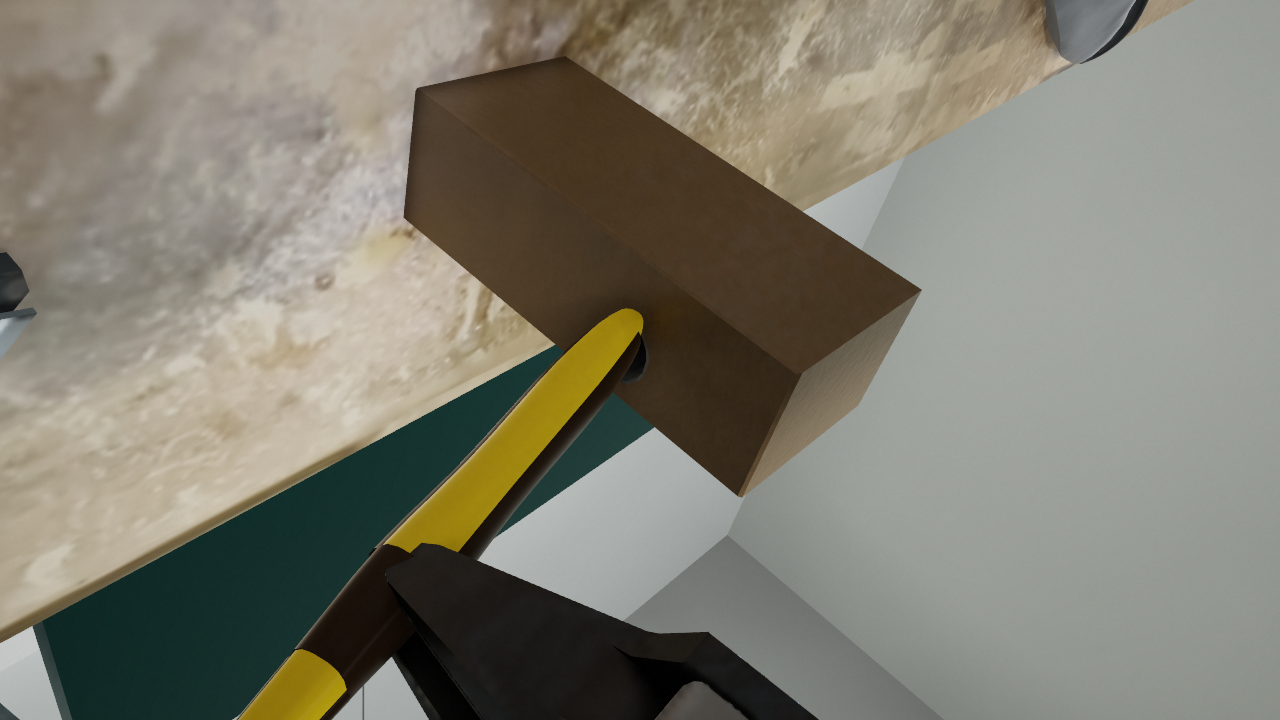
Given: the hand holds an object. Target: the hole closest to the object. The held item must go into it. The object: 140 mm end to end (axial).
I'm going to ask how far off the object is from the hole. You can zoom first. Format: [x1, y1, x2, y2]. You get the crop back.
[400, 130, 770, 500]
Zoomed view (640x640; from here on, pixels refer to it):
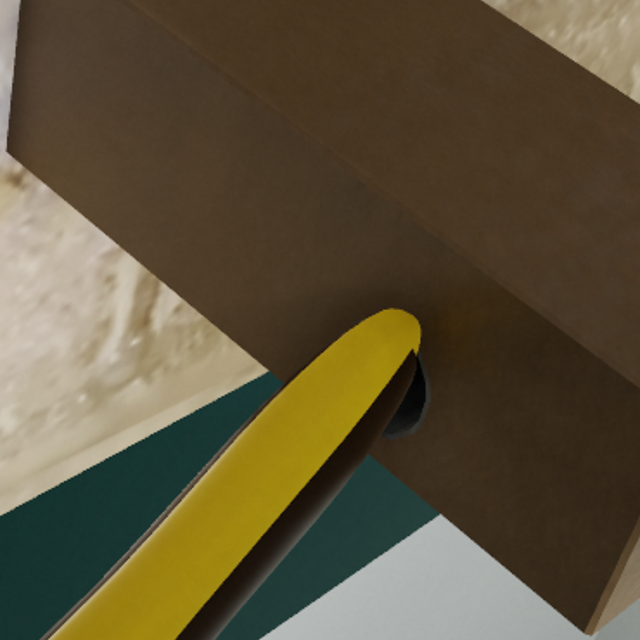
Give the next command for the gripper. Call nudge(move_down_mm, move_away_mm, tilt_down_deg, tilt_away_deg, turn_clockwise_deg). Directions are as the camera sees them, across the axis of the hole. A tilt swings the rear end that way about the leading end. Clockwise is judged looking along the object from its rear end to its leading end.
nudge(3.4, 8.8, -14, 10, 0)
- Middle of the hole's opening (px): (383, 378)
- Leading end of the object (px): (405, 329)
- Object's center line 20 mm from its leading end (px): (311, 436)
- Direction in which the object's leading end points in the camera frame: [0.42, -0.51, 0.75]
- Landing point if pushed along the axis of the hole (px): (419, 322)
